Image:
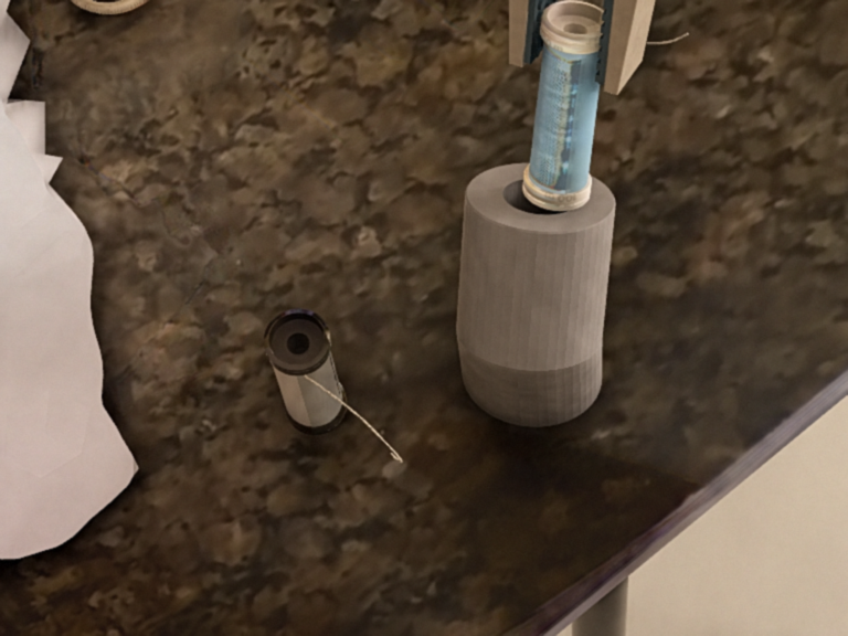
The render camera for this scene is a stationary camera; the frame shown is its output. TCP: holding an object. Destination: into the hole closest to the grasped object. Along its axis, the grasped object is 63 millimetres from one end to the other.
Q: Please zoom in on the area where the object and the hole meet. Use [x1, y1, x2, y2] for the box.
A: [460, 0, 840, 380]
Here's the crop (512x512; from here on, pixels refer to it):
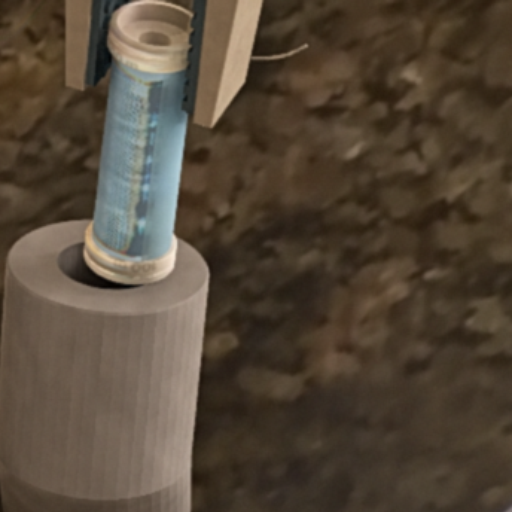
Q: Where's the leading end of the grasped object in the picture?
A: x=128, y=259
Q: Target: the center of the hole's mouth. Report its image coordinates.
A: x=107, y=264
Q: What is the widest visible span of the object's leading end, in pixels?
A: 91
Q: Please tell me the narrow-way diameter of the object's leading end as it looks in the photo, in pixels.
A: 52
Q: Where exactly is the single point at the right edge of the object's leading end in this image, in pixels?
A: x=174, y=264
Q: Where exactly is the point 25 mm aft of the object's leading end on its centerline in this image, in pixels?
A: x=139, y=165
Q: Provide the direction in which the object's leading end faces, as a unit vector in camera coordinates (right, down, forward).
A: [-0.07, 0.79, 0.61]
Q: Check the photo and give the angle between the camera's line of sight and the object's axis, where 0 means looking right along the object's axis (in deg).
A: 55.2
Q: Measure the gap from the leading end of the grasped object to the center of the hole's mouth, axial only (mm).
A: 1.5
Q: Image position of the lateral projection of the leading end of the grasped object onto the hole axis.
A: x=108, y=258
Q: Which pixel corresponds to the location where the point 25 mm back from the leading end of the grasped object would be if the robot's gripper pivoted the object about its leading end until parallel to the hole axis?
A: x=137, y=158
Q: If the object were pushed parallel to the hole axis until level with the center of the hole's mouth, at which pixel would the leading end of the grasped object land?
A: x=127, y=265
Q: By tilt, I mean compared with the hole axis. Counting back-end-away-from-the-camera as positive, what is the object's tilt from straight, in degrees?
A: -7.5 degrees
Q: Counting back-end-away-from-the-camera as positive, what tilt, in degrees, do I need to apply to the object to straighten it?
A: 7.5 degrees
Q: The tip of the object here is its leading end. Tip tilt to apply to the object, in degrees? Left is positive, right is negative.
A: -1.6°
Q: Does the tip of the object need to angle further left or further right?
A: Further right
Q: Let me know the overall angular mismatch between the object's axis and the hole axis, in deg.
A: 7.7
